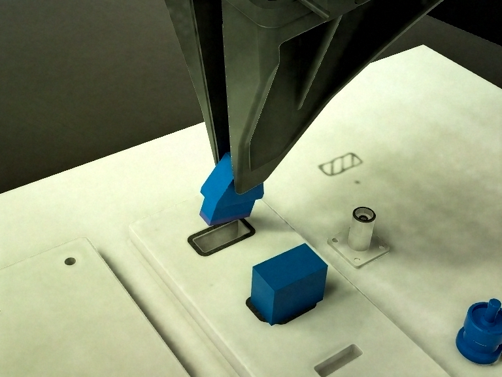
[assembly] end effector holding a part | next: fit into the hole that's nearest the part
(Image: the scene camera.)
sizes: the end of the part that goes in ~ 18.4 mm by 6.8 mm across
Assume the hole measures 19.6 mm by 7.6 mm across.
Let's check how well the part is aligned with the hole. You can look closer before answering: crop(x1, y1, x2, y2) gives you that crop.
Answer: crop(150, 180, 270, 300)
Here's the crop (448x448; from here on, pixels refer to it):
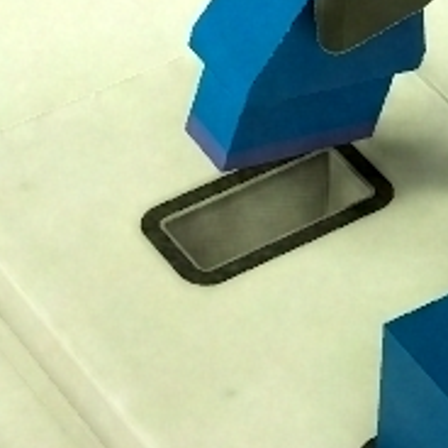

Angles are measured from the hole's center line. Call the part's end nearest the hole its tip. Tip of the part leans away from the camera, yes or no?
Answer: No

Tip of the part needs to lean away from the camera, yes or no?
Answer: Yes

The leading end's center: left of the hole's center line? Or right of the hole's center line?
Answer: right

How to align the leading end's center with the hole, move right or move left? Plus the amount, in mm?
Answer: left, 1 mm

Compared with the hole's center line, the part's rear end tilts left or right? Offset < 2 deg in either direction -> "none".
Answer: right

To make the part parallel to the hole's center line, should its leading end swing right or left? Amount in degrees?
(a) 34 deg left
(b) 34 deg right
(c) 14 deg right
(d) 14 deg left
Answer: c

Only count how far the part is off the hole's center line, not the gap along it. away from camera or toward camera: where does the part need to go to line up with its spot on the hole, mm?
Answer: toward camera, 4 mm

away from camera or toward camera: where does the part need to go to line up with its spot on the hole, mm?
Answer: toward camera, 4 mm

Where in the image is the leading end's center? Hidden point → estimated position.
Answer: (279, 133)

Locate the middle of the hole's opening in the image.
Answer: (268, 207)

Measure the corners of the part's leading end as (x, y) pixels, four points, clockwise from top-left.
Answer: (183, 129), (334, 95), (372, 137), (221, 173)

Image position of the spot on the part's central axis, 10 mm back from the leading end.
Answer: (306, 52)

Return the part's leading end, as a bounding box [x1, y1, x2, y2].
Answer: [183, 95, 372, 173]

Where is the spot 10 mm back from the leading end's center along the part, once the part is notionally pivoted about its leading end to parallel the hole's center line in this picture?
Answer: (281, 54)

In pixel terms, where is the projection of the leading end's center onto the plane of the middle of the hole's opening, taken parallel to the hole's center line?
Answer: (278, 182)
